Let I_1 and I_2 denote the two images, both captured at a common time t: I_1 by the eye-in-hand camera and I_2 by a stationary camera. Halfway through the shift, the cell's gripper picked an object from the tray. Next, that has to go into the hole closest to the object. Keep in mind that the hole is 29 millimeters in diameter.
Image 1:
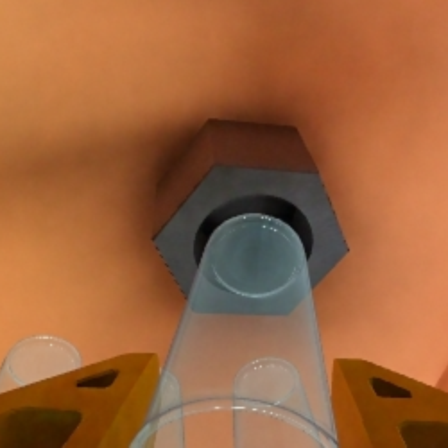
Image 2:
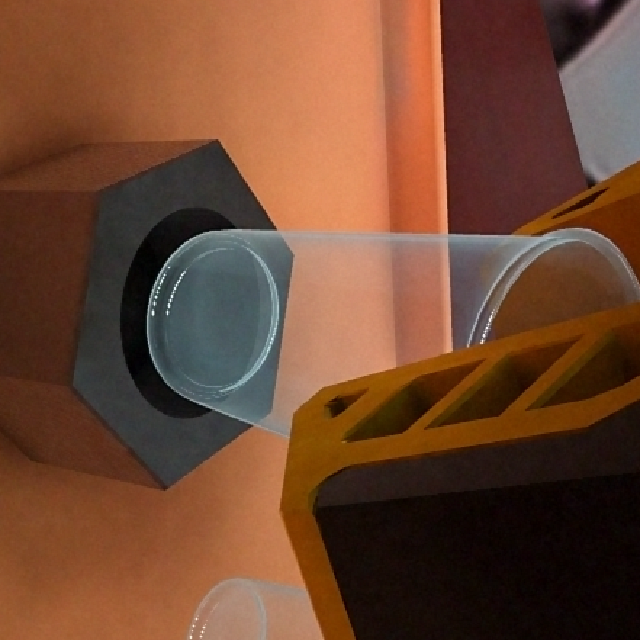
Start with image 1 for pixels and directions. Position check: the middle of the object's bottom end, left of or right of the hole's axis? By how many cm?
Left, 0.02 cm

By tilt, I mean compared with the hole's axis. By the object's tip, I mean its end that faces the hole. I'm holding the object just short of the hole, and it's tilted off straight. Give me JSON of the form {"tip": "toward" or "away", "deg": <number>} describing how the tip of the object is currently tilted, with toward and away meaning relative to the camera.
{"tip": "away", "deg": 4}

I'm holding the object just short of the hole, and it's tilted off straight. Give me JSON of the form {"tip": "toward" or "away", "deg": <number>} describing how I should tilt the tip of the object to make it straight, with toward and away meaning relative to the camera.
{"tip": "toward", "deg": 4}

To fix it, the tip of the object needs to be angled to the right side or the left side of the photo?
It needs to be angled to the left side.

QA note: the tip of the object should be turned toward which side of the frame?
Left

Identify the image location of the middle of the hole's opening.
(253, 246)

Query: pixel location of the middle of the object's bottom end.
(255, 257)

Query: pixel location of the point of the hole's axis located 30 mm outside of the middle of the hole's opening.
(273, 341)

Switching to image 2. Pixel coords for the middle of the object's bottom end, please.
(215, 316)

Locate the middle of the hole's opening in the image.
(194, 313)

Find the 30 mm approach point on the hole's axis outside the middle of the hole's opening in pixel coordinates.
(381, 330)

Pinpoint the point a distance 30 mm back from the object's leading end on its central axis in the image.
(382, 349)

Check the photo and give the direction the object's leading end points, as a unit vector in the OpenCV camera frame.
[-0.65, -0.12, 0.75]

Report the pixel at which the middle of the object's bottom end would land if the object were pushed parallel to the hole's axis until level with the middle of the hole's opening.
(194, 314)

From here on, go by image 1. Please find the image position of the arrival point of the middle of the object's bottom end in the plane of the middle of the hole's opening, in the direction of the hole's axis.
(253, 247)

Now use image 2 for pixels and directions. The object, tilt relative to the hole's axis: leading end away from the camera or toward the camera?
Away

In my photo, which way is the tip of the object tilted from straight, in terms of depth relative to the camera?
Away from the camera
